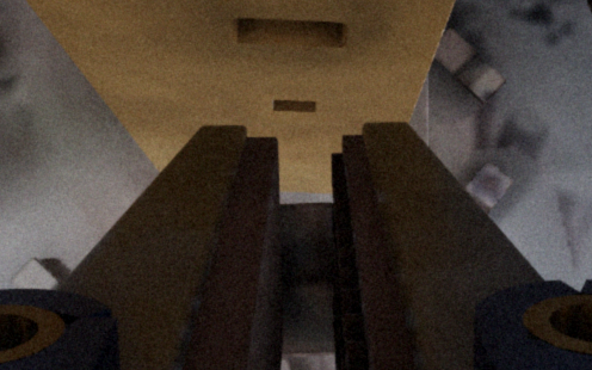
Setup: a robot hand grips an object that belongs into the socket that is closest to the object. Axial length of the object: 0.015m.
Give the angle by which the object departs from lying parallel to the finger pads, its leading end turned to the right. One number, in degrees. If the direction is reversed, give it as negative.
-1

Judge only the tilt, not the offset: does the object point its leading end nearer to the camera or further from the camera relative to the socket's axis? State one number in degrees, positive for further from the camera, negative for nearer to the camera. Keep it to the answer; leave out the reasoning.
1

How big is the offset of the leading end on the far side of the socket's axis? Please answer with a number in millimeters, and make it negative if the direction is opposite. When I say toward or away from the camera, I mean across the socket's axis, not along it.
2.9

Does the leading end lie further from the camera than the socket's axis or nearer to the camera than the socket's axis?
further

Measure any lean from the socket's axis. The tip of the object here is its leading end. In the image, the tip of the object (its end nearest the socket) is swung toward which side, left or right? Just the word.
left

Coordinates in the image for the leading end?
[303, 204]

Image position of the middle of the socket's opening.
[288, 33]

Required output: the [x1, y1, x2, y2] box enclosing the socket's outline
[224, 17, 351, 47]

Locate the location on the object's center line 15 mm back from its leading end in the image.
[309, 351]

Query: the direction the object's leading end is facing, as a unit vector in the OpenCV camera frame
[-0.04, -0.99, 0.13]

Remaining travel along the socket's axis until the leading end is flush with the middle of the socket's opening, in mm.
17.0 mm

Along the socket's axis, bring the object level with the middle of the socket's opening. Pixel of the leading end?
[310, 43]
